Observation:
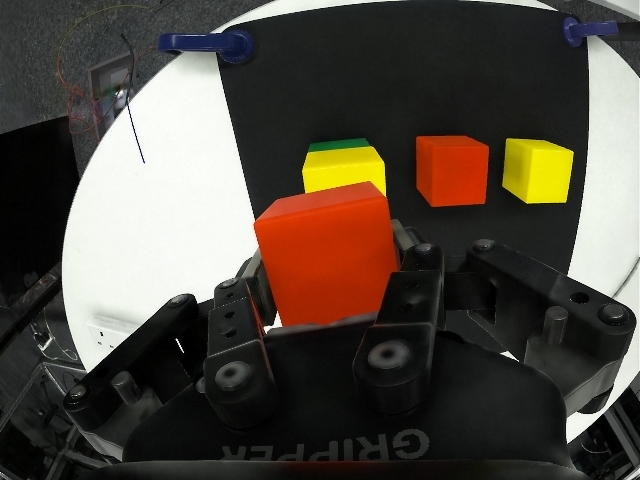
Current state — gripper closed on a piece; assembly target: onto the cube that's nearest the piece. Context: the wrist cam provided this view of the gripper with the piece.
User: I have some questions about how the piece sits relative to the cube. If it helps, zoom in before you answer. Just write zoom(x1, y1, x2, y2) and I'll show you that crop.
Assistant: zoom(210, 90, 450, 330)
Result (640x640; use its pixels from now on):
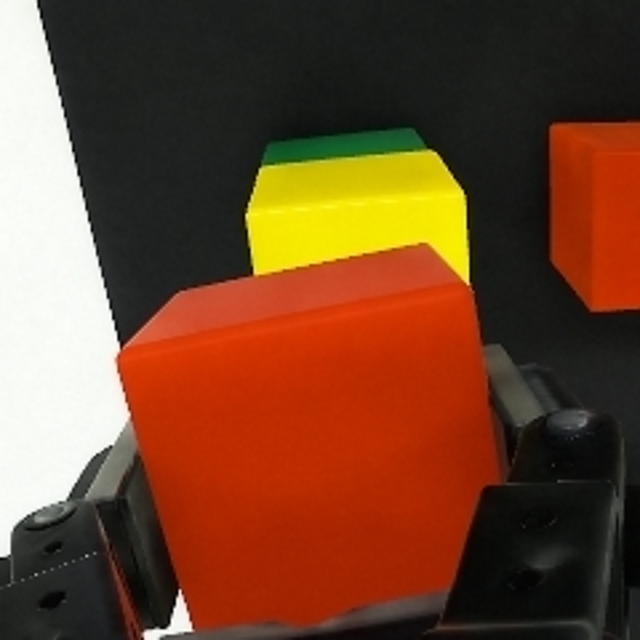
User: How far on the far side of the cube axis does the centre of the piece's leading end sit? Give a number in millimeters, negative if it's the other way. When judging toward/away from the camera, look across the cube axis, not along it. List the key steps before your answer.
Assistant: Leading end at x=327, y=389, cube at x=365, y=303
Gap along the axis ≈ 36.8 mm
Pushed straight on, it lands at x=325, y=319
Its miss has a component of 12.9 px farther from the camera
Scale that way ≈ 4.03 px/mm
Offset = 12.9 / 4.03 = 3.2 mm
Final answer: 3.2
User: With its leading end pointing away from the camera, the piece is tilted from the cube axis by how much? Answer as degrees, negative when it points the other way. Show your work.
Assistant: Leading end at x=327, y=389
30 mm back along its center line: x=325, y=442
If it were straight, that would be at x=329, y=471
The difference has a component of 27.1 px closer to the camera
At about 5.31 px/mm, that's 27.1 / 5.31 = 5.1 mm
Its rear end leans asin(5.1 / 30) = 10° that way, so its leading end points farther from the camera
Final answer: 10
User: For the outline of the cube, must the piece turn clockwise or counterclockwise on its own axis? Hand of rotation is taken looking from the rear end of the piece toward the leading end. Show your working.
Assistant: Across its leading end, its midline runs from x=203, y=413 to x=452, y=365
Matched to the cube, that would run from x=201, y=402 to x=454, y=377
So it's rolled about 6° counterclockwise
Final answer: clockwise
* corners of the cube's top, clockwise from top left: x=244, y=211, x=465, y=189, x=474, y=389, x=272, y=408
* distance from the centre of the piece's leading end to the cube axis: 10.0 mm
